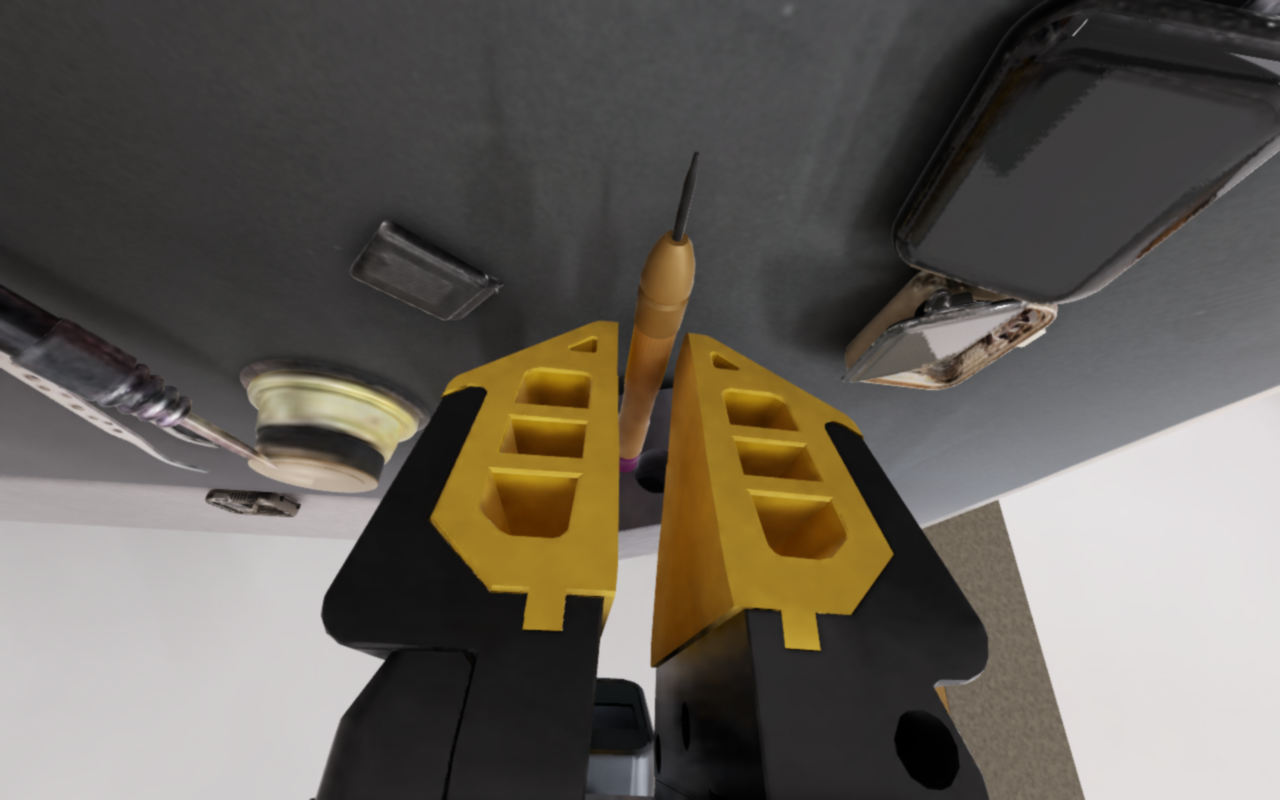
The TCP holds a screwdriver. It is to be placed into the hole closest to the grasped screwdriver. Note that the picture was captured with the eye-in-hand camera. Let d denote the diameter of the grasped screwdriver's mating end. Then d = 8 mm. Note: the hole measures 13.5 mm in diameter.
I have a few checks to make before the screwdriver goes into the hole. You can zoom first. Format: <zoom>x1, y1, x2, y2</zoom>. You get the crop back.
<zoom>510, 350, 690, 530</zoom>
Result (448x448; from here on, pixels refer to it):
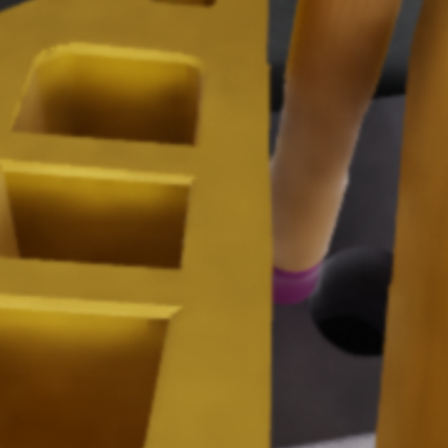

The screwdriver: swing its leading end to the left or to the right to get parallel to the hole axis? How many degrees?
Right, 1°

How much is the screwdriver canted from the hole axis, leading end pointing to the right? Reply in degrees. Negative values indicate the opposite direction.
-1

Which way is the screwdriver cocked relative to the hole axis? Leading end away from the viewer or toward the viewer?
Toward

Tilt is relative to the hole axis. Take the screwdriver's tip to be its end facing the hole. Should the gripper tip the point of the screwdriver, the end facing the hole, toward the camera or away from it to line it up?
Away from it
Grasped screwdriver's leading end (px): (284, 275)
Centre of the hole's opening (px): (365, 300)
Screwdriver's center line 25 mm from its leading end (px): (308, 173)
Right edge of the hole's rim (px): (421, 314)
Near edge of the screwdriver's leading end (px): (276, 305)
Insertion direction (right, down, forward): [-0.08, 0.45, 0.89]
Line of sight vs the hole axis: 20°
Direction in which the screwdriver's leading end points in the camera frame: [-0.12, 0.51, 0.85]
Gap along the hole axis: 1.6 mm
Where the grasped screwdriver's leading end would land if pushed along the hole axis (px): (283, 280)
